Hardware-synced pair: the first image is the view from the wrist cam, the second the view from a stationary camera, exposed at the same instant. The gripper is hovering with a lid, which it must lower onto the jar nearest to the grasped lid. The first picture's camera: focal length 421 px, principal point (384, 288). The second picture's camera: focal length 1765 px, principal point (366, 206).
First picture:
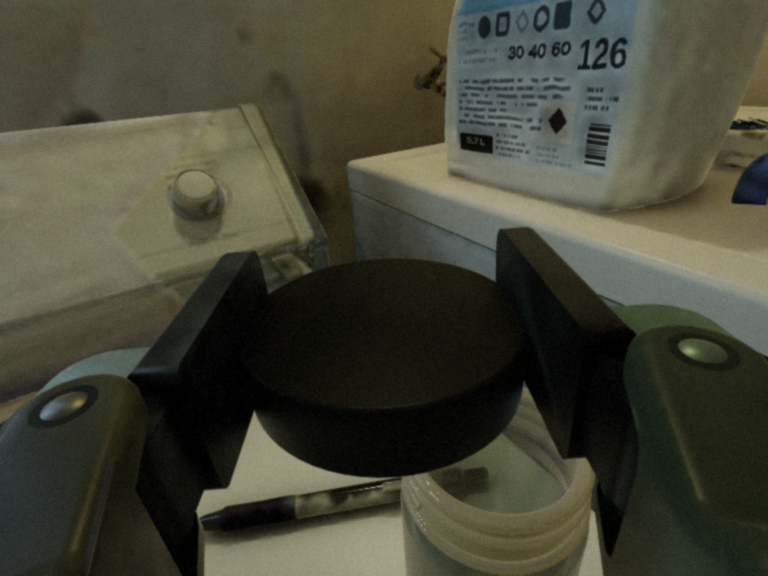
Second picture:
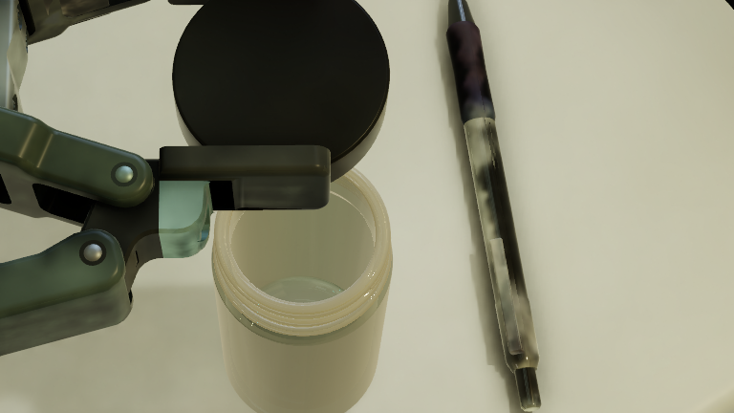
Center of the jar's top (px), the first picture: (494, 438)
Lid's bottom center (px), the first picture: (385, 368)
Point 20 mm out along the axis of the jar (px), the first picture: (499, 372)
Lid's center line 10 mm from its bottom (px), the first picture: (382, 326)
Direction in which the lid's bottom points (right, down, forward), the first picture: [0.06, 0.88, 0.47]
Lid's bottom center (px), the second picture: (281, 94)
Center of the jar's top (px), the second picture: (302, 230)
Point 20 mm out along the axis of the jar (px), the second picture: (302, 200)
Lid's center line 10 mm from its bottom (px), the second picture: (281, 77)
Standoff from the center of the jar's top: 27.4 mm
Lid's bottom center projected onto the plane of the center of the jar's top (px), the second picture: (282, 140)
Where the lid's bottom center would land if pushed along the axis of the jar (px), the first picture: (394, 463)
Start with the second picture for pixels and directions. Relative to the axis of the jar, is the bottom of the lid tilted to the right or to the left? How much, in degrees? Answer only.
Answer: 0 degrees
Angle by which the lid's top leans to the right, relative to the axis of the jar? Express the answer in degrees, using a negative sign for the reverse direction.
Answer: 0
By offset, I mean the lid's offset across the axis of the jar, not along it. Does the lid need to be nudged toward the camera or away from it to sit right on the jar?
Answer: Toward it
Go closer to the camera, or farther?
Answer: Closer.
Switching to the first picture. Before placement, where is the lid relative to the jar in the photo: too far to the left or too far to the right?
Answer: It's too far to the left.
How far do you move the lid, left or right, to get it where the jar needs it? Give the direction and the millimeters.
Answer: 23.2 mm right
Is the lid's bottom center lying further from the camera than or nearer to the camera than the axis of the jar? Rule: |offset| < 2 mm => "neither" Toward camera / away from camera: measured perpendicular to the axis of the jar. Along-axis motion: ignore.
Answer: Nearer
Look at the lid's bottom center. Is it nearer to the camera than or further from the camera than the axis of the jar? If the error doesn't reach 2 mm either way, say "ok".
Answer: Nearer
